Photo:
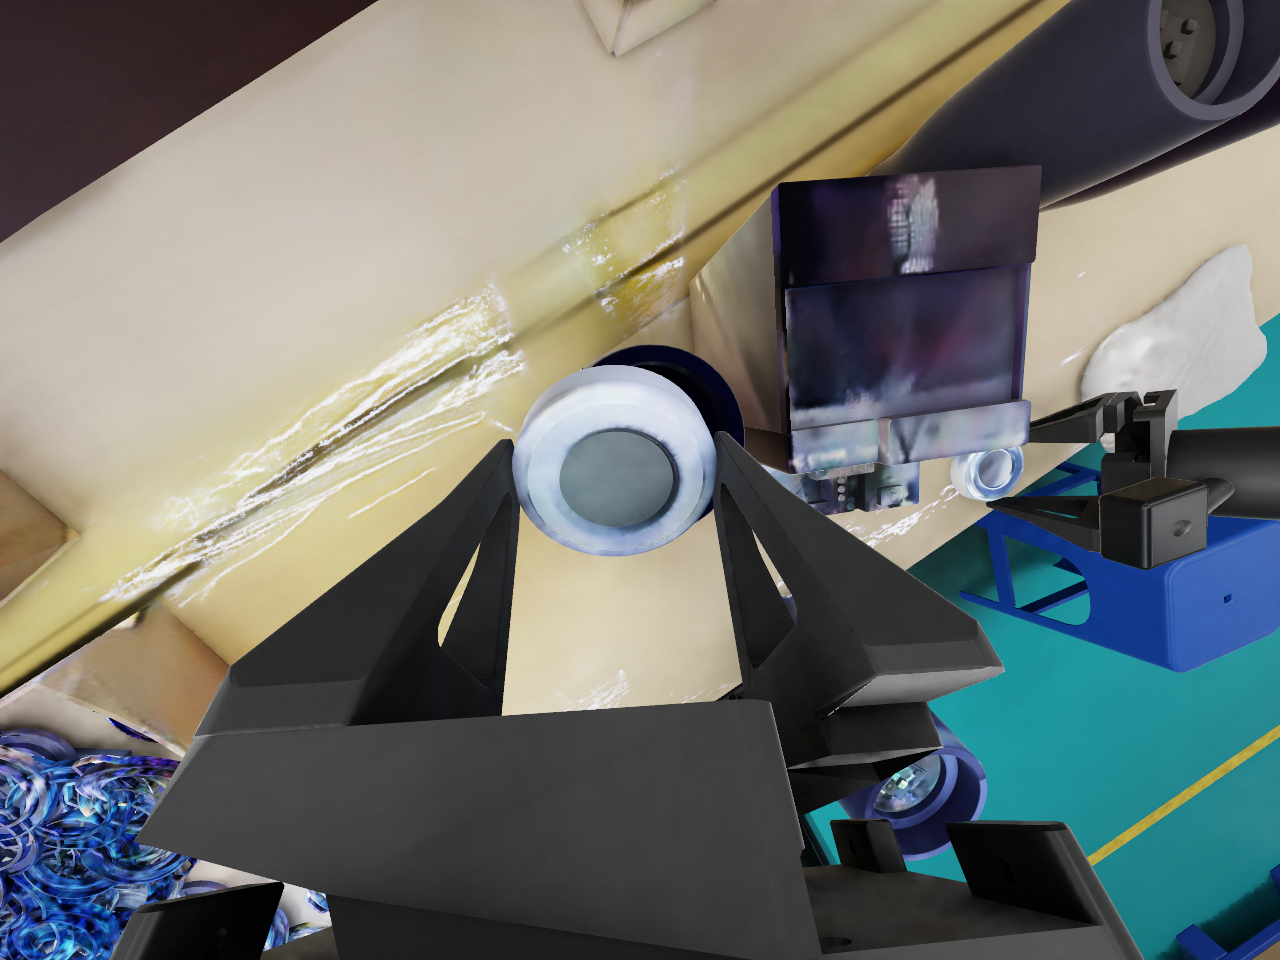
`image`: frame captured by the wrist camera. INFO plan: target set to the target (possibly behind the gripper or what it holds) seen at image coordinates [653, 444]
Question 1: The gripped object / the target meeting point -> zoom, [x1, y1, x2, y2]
[430, 230, 850, 650]
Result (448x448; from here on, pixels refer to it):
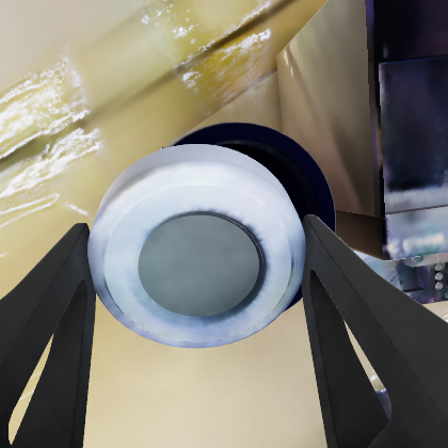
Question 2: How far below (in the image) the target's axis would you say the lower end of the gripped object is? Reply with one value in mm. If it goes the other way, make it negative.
1
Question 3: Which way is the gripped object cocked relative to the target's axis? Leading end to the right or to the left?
Right
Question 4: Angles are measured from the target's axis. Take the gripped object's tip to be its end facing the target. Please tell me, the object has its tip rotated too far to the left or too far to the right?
Too far to the right.
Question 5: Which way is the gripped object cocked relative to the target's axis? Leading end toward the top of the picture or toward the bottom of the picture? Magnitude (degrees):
21.7° up
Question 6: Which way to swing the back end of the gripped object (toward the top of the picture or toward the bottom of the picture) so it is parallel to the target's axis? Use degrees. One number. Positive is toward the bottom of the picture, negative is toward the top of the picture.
-21.7
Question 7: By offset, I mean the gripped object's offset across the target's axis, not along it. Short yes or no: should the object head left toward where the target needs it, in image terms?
No
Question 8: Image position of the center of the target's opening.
[238, 228]
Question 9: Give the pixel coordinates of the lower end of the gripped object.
[197, 243]
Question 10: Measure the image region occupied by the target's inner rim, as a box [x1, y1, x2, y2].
[152, 140, 320, 310]
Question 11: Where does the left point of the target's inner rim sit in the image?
[151, 229]
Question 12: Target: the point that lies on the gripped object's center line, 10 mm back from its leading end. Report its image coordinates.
[198, 261]
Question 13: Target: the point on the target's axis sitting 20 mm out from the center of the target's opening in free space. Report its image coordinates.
[248, 235]
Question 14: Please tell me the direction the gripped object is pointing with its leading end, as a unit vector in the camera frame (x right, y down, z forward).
[-0.07, -0.54, 0.84]
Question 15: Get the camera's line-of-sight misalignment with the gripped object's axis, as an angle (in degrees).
29.8
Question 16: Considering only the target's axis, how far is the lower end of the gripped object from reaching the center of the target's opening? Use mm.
Hard to tell when looking along the axis: probably 21 to 38 mm. A side view would settle it.
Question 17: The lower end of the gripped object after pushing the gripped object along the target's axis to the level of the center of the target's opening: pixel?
[192, 232]
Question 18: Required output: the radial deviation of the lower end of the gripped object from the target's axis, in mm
17
